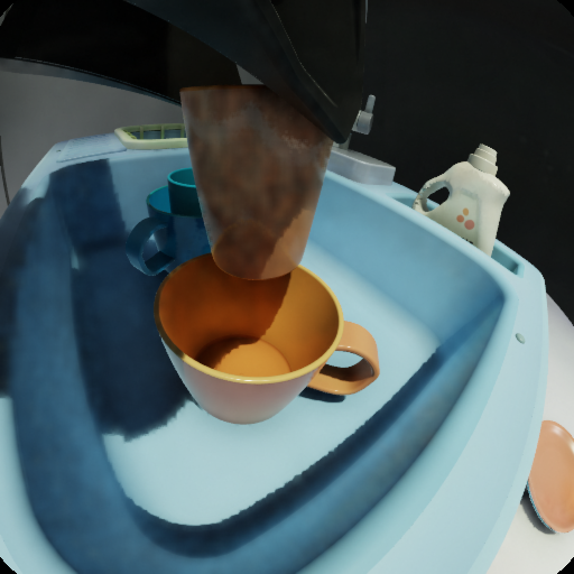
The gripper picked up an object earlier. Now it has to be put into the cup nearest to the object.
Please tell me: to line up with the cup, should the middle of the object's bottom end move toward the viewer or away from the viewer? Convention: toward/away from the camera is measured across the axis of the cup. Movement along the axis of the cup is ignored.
Toward
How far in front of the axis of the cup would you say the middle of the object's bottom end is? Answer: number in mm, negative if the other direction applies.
-16.0
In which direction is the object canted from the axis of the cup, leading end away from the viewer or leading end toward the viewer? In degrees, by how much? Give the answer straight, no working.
5.1° away
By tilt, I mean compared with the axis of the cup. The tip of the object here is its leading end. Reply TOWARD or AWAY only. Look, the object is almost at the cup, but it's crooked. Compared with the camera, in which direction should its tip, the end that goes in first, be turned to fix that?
TOWARD
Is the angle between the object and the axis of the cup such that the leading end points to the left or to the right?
Right
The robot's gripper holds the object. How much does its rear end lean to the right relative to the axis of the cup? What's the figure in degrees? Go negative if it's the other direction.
-6.6
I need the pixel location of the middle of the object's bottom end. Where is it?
(257, 252)
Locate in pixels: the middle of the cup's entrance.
(250, 298)
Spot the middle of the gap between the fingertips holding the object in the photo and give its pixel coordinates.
(280, 111)
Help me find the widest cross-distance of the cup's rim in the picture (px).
181
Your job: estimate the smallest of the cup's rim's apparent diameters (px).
123
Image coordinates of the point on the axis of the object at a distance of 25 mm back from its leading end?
(258, 181)
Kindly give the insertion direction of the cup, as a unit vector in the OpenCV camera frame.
[-0.18, 0.78, 0.60]
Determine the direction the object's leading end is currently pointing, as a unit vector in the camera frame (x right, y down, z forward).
[-0.07, 0.74, 0.67]
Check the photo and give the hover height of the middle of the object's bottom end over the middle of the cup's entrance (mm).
7.0
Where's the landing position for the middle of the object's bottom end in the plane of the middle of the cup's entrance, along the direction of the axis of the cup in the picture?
(255, 269)
